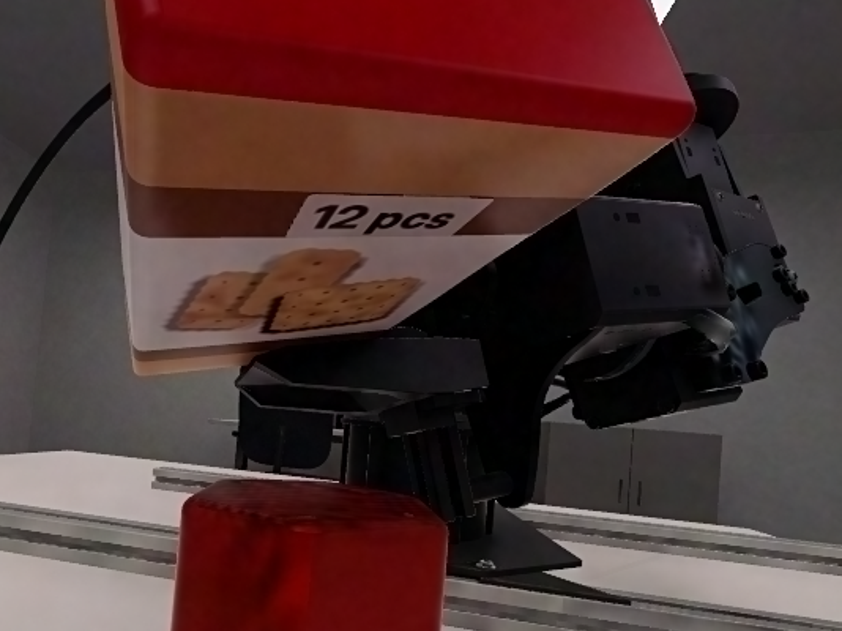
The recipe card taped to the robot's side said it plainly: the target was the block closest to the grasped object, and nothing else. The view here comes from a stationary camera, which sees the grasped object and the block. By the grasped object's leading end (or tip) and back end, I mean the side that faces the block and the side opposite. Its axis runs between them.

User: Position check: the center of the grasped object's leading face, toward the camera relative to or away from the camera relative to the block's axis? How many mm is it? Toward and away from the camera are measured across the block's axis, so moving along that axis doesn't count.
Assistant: 10.1 mm toward

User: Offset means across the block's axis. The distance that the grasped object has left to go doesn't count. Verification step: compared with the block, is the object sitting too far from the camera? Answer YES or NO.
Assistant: NO

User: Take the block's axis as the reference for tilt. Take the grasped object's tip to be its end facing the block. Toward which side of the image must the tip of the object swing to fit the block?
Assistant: Left

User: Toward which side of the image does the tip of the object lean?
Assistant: Right

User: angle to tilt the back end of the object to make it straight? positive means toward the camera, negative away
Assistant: +6°

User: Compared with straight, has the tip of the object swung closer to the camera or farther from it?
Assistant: closer

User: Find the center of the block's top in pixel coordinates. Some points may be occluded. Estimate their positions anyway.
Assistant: [313, 496]

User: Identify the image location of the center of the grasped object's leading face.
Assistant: [312, 301]

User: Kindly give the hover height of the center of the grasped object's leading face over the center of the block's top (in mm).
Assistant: 30.0

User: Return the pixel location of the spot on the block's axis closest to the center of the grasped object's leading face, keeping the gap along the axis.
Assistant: [329, 317]

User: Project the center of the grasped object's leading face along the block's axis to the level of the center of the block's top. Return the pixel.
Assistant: [295, 506]

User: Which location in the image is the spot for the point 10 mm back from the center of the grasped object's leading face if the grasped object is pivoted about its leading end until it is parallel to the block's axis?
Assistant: [318, 234]
